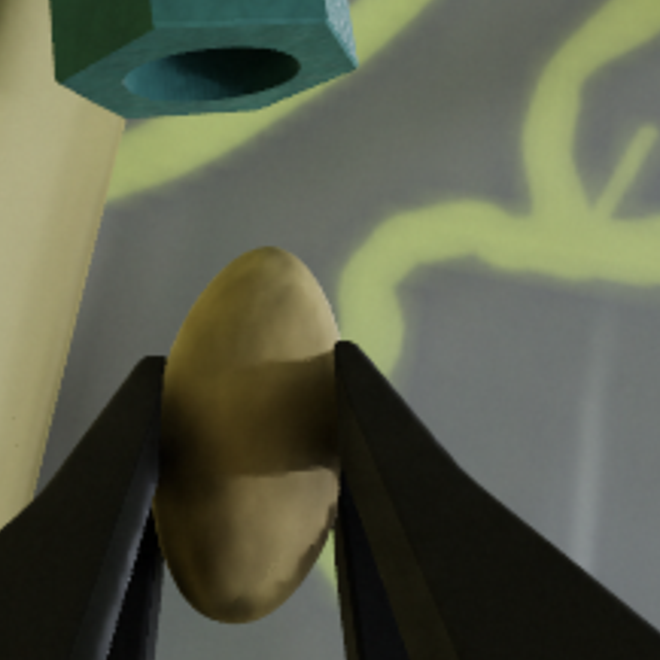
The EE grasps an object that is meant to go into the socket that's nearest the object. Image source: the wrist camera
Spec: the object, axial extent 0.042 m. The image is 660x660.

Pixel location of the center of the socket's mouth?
(214, 76)
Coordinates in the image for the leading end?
(273, 248)
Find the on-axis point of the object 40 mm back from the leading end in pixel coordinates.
(233, 599)
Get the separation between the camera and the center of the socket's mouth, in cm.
11.8 cm
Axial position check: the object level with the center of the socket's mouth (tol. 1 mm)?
No
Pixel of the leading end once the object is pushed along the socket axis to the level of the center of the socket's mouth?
(250, 82)
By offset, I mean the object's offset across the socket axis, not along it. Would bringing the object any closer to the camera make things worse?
No
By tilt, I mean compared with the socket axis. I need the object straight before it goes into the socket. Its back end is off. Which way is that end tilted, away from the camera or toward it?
Toward the camera.
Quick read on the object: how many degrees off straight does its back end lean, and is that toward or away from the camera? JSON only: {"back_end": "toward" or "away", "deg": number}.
{"back_end": "toward", "deg": 12.8}
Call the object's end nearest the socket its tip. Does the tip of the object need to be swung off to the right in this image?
No.
